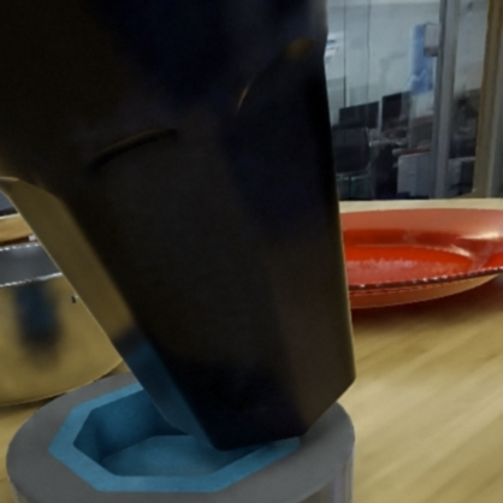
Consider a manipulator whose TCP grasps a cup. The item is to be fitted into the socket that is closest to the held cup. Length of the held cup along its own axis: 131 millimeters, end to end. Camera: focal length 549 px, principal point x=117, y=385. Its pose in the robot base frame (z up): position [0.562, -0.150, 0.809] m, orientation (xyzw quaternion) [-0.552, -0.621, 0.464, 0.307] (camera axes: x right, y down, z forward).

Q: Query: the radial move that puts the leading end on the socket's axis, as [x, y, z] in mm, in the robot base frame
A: [5.5, -23.0, 0.0]
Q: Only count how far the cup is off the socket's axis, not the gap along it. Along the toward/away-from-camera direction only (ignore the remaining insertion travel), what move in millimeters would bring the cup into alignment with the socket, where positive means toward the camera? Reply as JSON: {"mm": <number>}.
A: {"mm": 3.8}
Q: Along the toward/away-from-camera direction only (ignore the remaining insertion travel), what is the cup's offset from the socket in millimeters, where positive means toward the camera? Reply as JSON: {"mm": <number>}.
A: {"mm": -3.8}
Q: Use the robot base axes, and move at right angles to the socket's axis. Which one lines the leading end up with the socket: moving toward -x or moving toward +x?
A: +x
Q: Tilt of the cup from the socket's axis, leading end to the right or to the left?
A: Right
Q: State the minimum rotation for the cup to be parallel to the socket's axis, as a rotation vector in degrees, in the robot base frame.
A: [-14, -19, 0]
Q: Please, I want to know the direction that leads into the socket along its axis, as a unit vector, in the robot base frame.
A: [0.00, 0.00, -1.00]
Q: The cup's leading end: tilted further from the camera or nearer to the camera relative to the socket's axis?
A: Further
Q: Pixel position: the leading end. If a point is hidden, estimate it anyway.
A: x=254, y=378
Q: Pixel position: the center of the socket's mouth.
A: x=172, y=424
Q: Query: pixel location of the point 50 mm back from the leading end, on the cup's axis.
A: x=193, y=218
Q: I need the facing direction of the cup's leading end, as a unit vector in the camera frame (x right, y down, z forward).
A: [0.41, 0.70, 0.58]
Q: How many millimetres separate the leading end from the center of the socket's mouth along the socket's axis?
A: 10.6 mm
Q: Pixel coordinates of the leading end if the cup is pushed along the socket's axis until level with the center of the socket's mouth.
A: x=256, y=413
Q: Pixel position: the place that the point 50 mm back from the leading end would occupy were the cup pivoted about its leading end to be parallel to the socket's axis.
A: x=247, y=187
